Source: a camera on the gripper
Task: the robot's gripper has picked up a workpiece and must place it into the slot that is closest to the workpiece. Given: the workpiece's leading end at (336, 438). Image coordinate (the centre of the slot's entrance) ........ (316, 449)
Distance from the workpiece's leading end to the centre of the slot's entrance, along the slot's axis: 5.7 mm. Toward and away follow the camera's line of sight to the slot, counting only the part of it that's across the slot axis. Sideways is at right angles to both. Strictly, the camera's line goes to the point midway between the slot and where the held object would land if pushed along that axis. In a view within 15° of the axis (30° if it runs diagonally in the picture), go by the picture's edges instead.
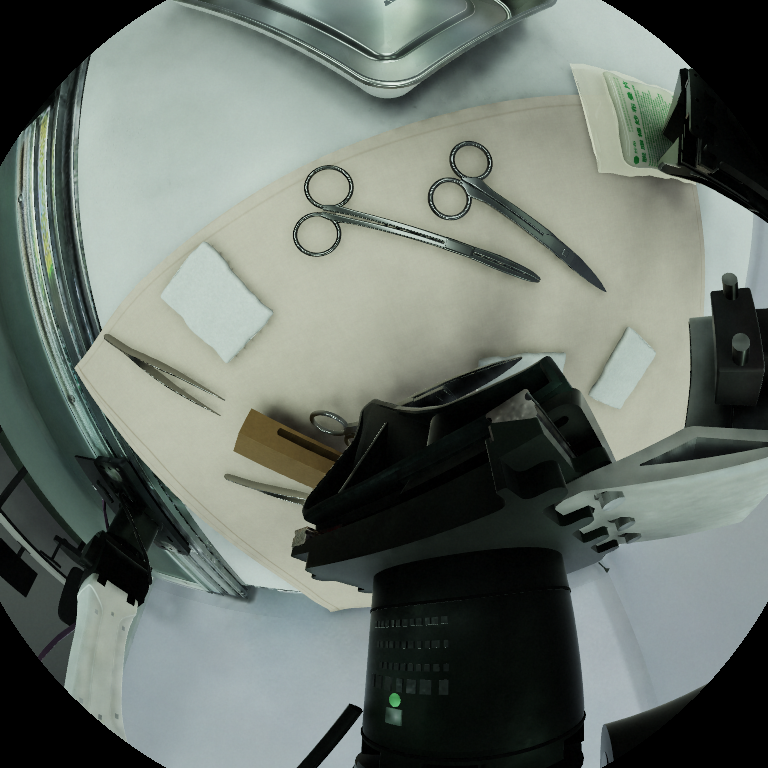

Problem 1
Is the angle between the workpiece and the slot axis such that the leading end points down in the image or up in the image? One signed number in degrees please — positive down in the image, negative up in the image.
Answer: -11
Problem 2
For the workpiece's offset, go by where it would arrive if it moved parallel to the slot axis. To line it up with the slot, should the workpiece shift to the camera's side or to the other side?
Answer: the camera's side
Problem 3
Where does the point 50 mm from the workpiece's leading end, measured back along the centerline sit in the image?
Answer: (381, 419)
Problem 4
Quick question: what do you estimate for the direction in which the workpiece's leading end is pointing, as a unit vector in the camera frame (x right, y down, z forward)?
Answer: [-0.64, 0.35, 0.68]
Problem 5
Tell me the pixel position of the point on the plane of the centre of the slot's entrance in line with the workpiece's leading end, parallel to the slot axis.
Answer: (332, 441)
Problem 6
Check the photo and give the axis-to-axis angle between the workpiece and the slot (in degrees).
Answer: 11°
